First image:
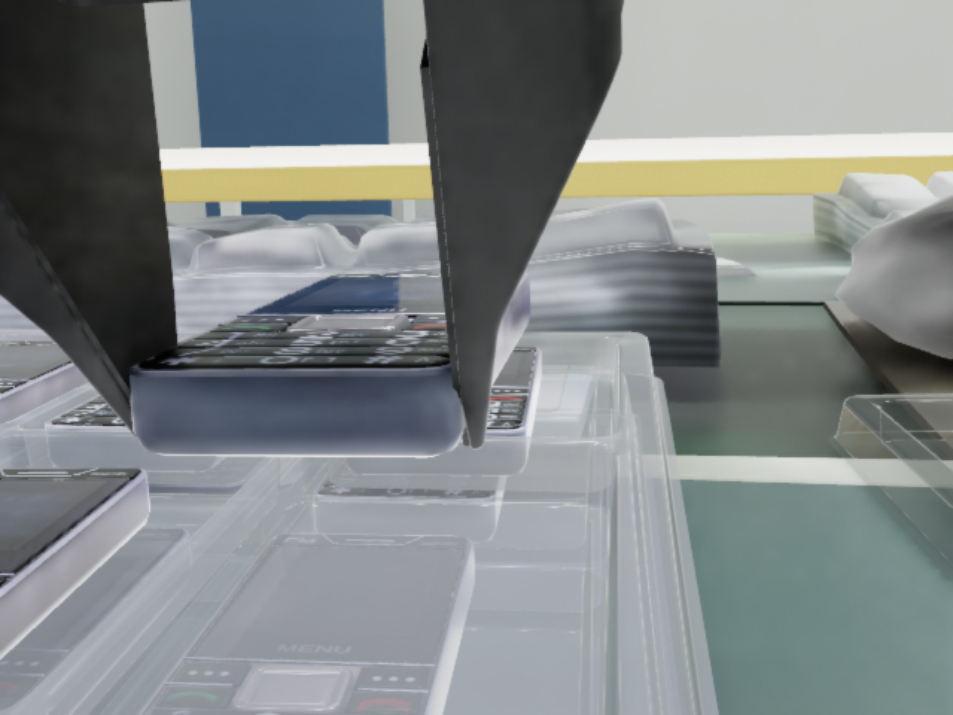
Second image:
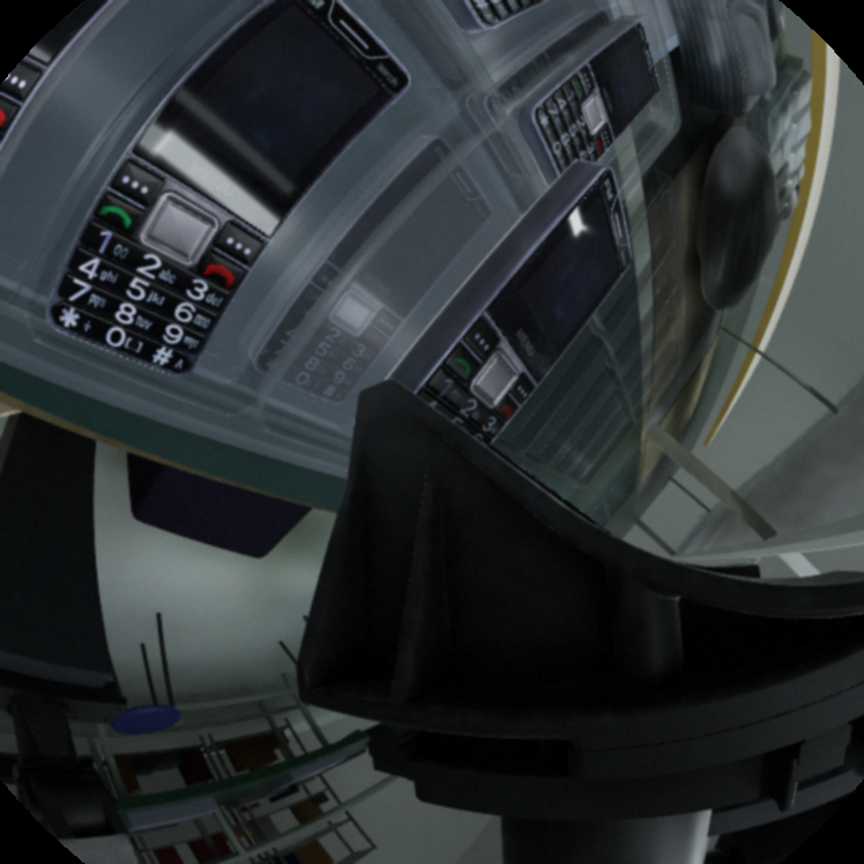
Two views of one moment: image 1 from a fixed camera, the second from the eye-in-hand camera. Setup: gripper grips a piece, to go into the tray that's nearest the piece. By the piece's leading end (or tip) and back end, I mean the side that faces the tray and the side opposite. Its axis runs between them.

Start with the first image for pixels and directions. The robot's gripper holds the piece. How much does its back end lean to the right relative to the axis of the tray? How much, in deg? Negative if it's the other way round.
-0.4
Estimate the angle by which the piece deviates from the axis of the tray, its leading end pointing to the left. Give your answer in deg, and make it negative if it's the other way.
-0.4
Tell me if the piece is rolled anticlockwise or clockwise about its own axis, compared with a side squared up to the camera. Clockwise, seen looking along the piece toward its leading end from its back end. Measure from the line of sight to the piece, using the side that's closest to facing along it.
Clockwise
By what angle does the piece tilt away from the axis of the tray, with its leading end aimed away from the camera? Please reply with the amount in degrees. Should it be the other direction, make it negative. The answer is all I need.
-1.1
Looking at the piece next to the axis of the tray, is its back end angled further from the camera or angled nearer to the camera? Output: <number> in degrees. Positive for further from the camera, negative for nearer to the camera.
+1.1
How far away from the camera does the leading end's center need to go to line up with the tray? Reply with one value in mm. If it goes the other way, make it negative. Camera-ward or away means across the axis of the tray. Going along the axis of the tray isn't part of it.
-11.9
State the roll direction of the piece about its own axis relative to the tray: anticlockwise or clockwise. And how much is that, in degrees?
Clockwise, 0.9 deg
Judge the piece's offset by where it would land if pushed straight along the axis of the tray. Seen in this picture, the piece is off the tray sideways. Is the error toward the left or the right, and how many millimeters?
Toward the left, 4.8 mm
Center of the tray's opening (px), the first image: [409, 544]
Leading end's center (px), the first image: [377, 379]
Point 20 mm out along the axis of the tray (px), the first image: [405, 445]
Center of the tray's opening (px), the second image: [438, 315]
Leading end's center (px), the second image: [501, 315]
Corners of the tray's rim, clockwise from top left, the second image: [504, 122], [565, 255], [389, 470], [252, 421]
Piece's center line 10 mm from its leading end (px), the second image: [523, 327]
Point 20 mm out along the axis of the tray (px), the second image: [471, 336]
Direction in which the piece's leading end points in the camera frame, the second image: [-0.59, -0.56, 0.58]
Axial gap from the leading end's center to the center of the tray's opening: 30.3 mm
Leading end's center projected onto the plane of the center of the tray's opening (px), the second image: [446, 285]
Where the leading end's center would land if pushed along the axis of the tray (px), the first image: [384, 524]
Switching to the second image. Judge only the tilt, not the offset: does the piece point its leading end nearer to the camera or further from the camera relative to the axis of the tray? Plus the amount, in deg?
Further, 0.4 deg
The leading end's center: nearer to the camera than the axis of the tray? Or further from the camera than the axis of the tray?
Nearer
